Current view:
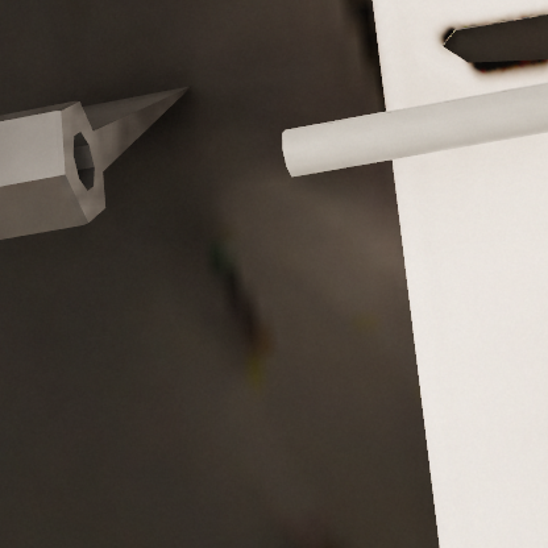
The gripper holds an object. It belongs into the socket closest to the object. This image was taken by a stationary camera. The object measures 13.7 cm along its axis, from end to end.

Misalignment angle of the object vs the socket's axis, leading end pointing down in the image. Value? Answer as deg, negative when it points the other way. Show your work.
Leading end at [288, 153]
20 mm back along its center line: [500, 115]
If it were straight, that would be at [500, 115]
The difference has a component of 0.1 px down in the image
At about 10.99 px/mm, that's 0.1 / 10.99 = 0.0 mm
Its back end leans asin(0.0 / 20) = 0° that way
=> 0
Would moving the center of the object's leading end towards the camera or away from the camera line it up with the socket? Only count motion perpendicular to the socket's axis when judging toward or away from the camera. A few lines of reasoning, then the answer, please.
Leading end at [288, 153], socket at [84, 161]
Gap along the axis ≈ 22.8 mm
Pushed straight in, it lands at [60, 194]
Its miss has a component of 29.4 px towards the camera
Scale that way ≈ 3.19 px/mm
Offset = 29.4 / 3.19 = 9.2 mm
=> Away
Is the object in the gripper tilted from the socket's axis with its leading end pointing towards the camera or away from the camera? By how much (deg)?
Away, 4 degrees
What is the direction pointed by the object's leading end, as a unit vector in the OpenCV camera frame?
[-0.96, 0.15, 0.23]
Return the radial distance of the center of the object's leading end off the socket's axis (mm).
9.7 mm
